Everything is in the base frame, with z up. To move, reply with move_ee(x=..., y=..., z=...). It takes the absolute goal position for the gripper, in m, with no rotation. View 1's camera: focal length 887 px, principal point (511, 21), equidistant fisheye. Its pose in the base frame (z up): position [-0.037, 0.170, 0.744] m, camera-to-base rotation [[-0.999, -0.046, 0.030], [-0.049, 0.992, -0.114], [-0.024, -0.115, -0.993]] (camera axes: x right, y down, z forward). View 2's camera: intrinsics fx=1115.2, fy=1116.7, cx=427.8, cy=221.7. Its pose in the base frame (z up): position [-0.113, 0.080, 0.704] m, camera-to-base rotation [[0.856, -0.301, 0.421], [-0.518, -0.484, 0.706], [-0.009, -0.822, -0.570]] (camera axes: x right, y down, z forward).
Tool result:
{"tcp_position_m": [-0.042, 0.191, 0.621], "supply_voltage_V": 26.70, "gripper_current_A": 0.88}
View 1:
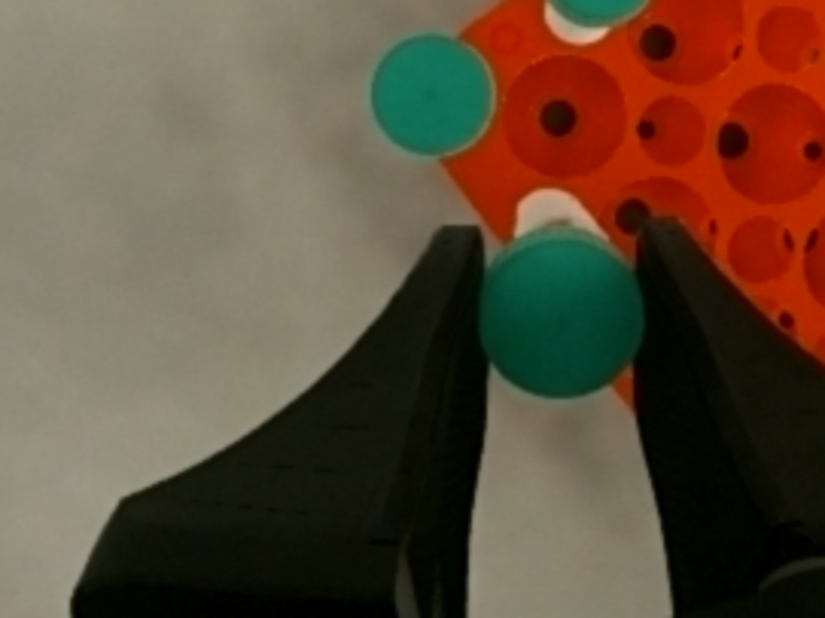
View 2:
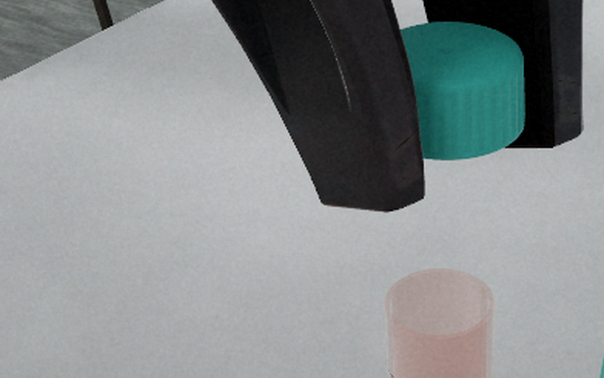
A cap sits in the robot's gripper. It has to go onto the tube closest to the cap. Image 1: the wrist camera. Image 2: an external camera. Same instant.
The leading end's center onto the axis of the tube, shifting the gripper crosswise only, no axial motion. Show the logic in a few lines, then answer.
Now at [-0.042, 0.191, 0.621]
Move by [-0.002, -0.001, 0.000]
x: -0.042 - 0.002 = -0.044
y: 0.191 - 0.001 = 0.190
z: 0.621 + 0.000 = 0.621
Final answer: move_ee(x=-0.044, y=0.190, z=0.621)

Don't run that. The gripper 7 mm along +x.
move_ee(x=-0.035, y=0.191, z=0.621)
